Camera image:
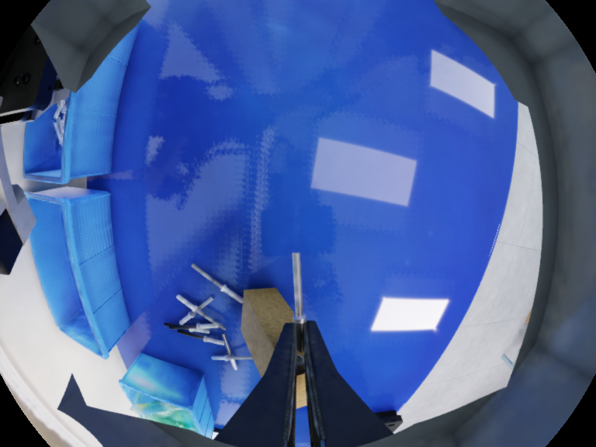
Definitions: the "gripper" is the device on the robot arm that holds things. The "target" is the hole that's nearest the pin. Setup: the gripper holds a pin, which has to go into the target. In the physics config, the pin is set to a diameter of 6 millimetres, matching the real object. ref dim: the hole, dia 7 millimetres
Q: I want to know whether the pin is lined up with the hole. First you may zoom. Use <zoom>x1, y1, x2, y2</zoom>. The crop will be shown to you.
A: <zoom>270, 300, 370, 400</zoom>
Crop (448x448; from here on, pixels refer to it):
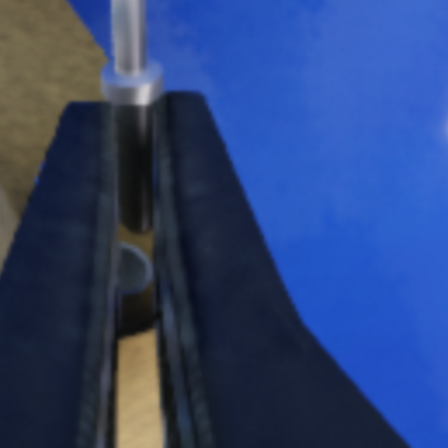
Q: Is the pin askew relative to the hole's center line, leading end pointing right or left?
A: Right
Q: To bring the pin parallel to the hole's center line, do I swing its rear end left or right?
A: Right
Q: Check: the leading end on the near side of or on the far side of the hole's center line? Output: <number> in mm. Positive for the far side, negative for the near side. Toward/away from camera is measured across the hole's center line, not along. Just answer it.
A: -2.6
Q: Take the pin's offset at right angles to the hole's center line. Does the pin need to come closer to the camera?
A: No.
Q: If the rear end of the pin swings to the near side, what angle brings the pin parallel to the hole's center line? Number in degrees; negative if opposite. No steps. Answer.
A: 5
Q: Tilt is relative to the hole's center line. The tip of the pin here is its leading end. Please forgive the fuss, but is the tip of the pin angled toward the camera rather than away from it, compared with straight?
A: Yes
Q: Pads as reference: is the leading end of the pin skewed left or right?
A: Right
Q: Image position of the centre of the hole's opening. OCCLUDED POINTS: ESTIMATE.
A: (116, 267)
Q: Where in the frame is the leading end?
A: (140, 227)
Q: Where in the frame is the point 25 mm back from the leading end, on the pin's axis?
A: (129, 20)
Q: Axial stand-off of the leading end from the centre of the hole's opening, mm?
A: 10.1 mm
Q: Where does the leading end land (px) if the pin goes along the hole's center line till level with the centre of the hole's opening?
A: (122, 286)
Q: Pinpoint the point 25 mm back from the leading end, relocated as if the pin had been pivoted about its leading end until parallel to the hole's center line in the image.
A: (191, 42)
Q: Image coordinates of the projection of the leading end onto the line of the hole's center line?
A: (133, 207)
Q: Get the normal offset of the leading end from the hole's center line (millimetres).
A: 2.9 mm
